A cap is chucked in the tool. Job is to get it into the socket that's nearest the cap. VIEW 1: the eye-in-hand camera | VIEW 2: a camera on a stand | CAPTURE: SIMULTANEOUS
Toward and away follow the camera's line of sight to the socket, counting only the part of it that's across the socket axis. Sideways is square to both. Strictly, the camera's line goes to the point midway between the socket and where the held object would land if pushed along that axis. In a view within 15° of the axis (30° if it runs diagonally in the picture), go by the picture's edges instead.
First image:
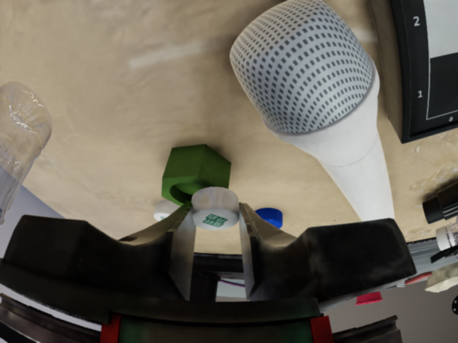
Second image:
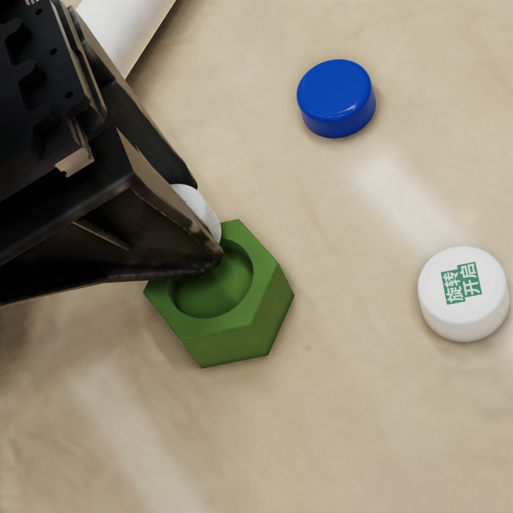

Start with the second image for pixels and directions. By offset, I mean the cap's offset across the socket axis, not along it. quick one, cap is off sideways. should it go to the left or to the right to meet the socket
to the right

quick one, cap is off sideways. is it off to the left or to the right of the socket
to the left

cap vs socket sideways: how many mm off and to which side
1.4 mm, left

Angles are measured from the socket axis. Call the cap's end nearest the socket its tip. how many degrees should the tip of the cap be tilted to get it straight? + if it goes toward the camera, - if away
-8°

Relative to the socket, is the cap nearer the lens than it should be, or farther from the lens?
Farther

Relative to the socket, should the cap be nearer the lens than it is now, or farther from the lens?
Nearer

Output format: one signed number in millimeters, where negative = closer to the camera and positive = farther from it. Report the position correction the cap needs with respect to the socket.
-16.6

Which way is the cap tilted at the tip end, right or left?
Right

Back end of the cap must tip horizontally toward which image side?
Right
